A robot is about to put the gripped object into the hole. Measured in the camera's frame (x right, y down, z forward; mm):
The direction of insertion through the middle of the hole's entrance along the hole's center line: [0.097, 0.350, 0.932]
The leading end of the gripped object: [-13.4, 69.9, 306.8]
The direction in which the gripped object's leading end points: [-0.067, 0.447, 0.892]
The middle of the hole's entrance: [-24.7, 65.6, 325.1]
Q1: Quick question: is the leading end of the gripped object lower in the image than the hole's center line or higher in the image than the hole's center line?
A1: lower
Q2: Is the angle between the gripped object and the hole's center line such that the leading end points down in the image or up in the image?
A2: down
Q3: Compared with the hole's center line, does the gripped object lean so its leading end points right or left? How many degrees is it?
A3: 9 degrees left
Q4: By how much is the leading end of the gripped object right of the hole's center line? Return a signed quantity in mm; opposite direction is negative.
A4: +12.8
